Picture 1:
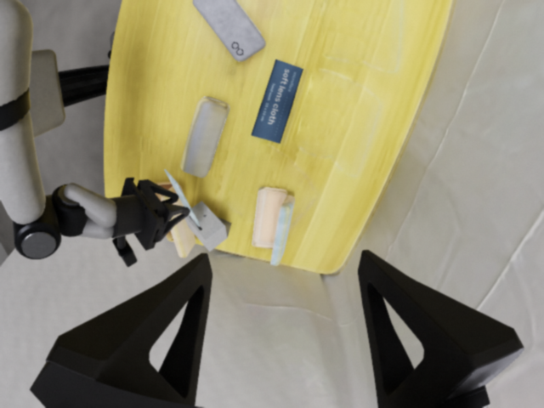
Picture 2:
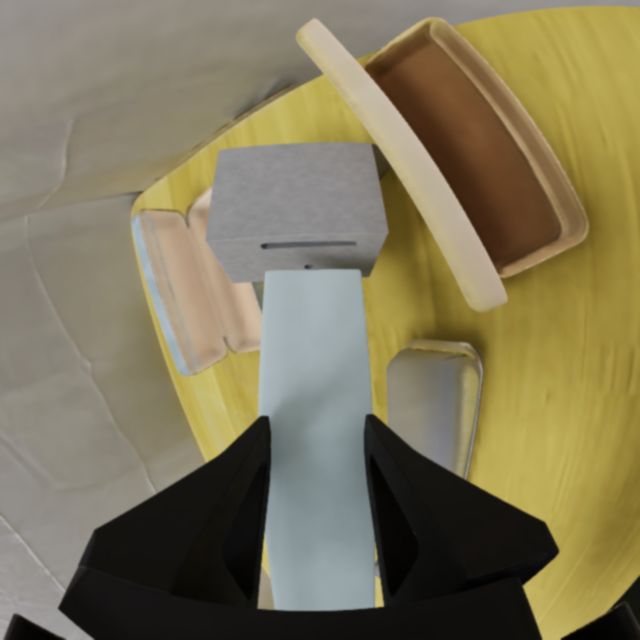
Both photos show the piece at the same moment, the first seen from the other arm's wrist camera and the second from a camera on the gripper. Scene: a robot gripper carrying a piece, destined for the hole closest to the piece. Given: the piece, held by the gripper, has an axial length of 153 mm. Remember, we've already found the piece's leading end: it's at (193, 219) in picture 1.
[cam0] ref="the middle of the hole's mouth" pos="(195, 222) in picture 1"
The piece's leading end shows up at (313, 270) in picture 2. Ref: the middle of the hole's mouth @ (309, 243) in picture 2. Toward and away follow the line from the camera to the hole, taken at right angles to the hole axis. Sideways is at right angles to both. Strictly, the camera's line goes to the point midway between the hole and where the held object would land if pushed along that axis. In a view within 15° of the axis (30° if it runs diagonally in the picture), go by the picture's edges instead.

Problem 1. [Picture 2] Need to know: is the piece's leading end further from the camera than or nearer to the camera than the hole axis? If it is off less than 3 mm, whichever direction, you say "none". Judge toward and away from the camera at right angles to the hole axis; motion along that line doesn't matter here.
none

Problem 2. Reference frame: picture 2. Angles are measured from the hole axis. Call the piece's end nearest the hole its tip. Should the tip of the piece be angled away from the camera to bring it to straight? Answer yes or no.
no

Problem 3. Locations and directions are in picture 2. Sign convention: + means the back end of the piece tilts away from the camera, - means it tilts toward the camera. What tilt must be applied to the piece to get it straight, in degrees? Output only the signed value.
+5

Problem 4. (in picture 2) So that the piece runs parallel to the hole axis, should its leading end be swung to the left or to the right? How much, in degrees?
left, 1°

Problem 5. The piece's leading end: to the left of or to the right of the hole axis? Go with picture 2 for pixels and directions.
right

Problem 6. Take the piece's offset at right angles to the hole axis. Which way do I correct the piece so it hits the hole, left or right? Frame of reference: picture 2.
left
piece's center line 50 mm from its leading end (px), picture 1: (187, 207)
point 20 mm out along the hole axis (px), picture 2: (310, 285)
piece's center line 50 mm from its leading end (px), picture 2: (317, 386)
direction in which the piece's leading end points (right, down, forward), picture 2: [-0.03, -0.94, 0.35]
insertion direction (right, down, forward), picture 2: [-0.05, -0.97, 0.26]
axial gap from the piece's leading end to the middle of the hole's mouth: 1.33 cm
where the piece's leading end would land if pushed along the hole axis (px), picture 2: (312, 243)
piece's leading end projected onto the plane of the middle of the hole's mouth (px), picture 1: (194, 222)

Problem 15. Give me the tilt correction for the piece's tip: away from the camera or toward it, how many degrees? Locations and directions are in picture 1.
Toward the camera, 3°

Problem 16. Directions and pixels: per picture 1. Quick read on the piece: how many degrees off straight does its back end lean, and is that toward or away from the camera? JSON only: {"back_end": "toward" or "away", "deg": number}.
{"back_end": "toward", "deg": 3}
